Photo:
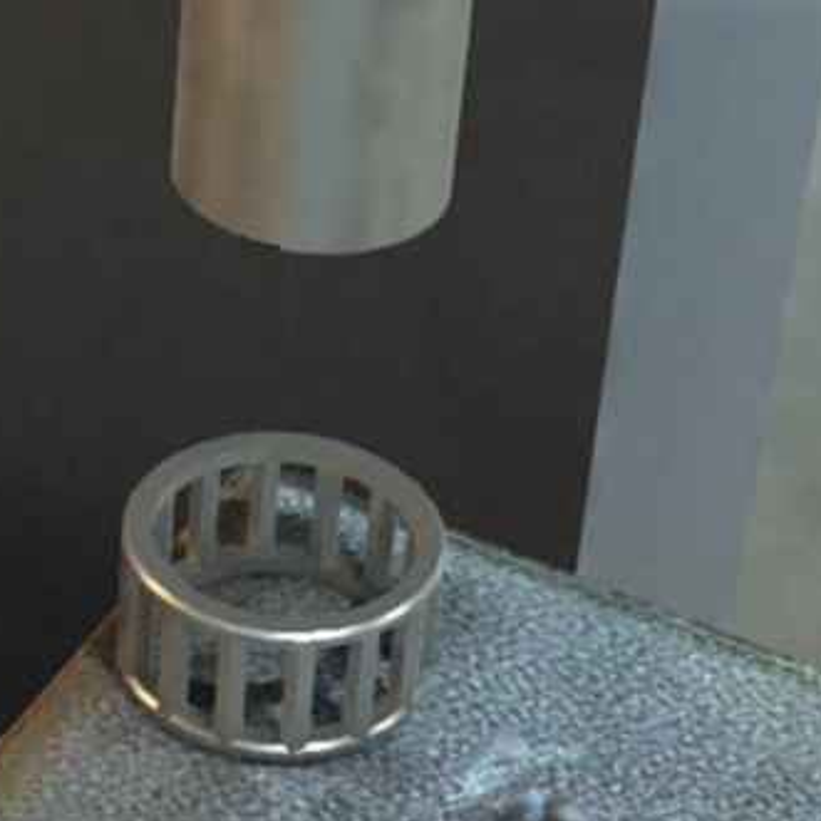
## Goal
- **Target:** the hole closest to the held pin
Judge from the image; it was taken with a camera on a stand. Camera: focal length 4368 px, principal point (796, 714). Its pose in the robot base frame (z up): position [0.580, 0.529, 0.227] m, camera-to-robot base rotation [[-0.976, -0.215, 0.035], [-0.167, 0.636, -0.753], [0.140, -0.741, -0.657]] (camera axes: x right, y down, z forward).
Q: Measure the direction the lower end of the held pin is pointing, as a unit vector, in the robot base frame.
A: [-0.01, 0.08, -1.00]
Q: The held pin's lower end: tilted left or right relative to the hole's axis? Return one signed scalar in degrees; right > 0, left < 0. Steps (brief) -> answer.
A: Lower end at (311, 184)
10 mm back along its center line: (322, 61)
If it were straight, that would be at (320, 66)
The difference has a component of 1.0 px right
At about 14.46 px/mm, that's 1.0 / 14.46 = 0.1 mm
Its rear end leans asin(0.1 / 10) = 1° that way, so its lower end points left
So: -1
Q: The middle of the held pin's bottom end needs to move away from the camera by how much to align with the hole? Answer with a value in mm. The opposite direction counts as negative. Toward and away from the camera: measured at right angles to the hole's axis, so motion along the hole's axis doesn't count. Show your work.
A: Lower end at (311, 184), hole at (286, 530)
Gap along the axis ≈ 33.8 mm
Pushed straight in, it lands at (281, 548)
Its miss has a component of 18.1 px closer to the camera
Scale that way ≈ 8.37 px/mm
Offset = 18.1 / 8.37 = 2.2 mm
So: 2.2
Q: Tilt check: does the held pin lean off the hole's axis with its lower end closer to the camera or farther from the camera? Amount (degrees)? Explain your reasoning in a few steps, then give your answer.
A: Lower end at (311, 184)
10 mm back along its center line: (322, 61)
If it were straight, that would be at (320, 66)
The difference has a component of 6.0 px farther from the camera
At about 8.01 px/mm, that's 6.0 / 8.01 = 0.7 mm
Its rear end leans asin(0.7 / 10) = 4° that way, so its lower end points closer to the camera
So: closer, 4 degrees
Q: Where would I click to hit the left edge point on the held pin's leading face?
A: (170, 170)
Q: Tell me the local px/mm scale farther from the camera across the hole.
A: 8.3
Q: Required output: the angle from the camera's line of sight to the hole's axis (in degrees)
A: 50 degrees
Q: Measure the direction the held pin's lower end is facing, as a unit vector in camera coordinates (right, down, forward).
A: [-0.14, 0.79, 0.60]
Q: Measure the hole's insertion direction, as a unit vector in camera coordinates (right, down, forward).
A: [-0.14, 0.74, 0.66]
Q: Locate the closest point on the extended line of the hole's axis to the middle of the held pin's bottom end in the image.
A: (316, 167)
